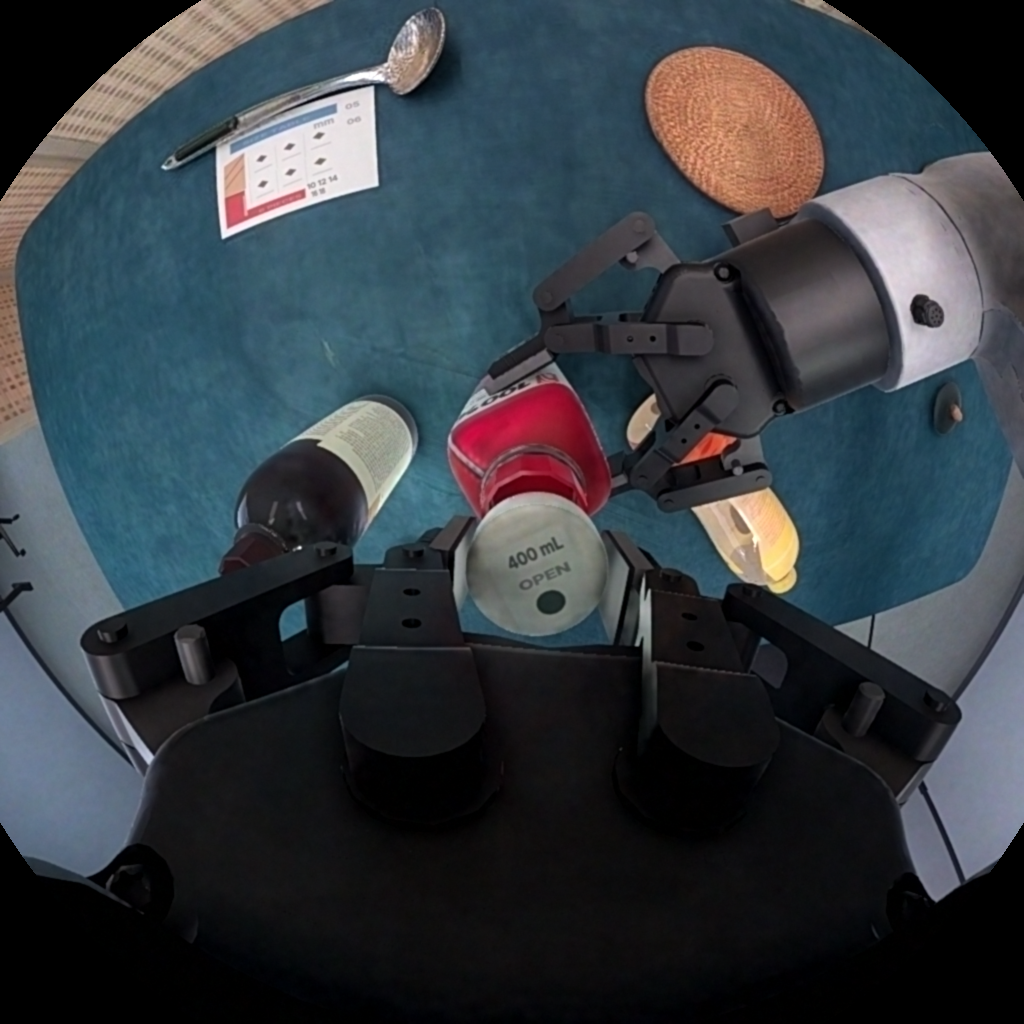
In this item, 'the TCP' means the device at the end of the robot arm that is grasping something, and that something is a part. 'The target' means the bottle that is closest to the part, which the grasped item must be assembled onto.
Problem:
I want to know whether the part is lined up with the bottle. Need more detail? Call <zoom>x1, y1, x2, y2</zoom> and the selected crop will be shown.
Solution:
<zoom>450, 450, 660, 660</zoom>
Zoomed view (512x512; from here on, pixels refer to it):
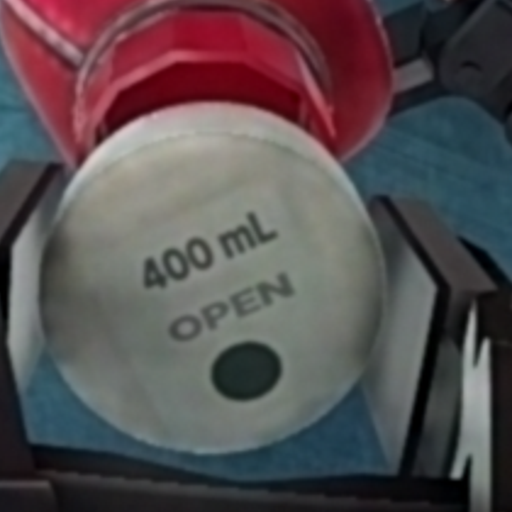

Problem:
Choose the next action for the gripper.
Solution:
Swing the part's back end 15 deg away from the viewer, pivoting on its leading end. Shift the part 8 mm toward the viewer. Then slide it straight on.
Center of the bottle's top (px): (205,171)
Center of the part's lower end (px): (210,255)
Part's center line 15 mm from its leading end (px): (211,296)
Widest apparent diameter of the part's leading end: 310 px
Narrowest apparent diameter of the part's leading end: 292 px
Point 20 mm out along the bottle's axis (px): (209,256)
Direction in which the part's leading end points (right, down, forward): [0.05, -0.22, 0.97]
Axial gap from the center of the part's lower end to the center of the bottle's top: 7 mm
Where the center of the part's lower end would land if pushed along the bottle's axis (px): (209,225)
